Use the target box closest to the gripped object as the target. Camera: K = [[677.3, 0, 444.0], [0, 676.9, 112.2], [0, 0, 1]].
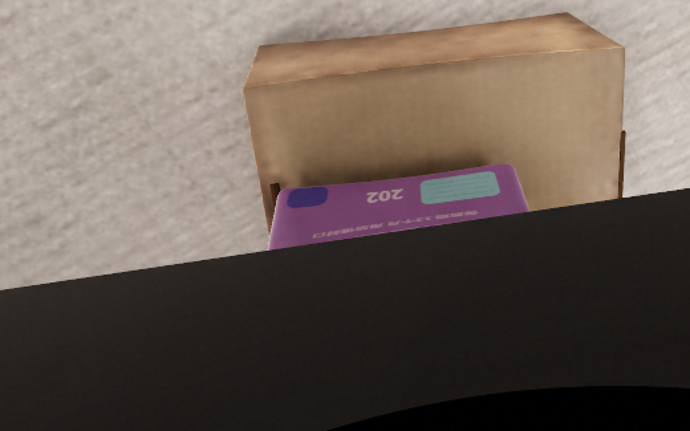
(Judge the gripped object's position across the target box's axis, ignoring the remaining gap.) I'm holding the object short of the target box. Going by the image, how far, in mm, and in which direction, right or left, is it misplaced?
16 mm, left
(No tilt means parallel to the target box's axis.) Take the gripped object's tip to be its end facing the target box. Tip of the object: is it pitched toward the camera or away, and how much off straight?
Toward, 3.6°
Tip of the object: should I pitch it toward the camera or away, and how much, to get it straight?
Away, 3.6°
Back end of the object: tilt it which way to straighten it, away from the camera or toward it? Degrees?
Toward the camera, 3.6°
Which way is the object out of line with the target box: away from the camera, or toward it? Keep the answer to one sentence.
It is out of line away from the camera.
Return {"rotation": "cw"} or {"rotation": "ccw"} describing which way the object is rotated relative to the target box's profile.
{"rotation": "ccw"}
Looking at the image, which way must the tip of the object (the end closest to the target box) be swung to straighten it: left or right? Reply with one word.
left
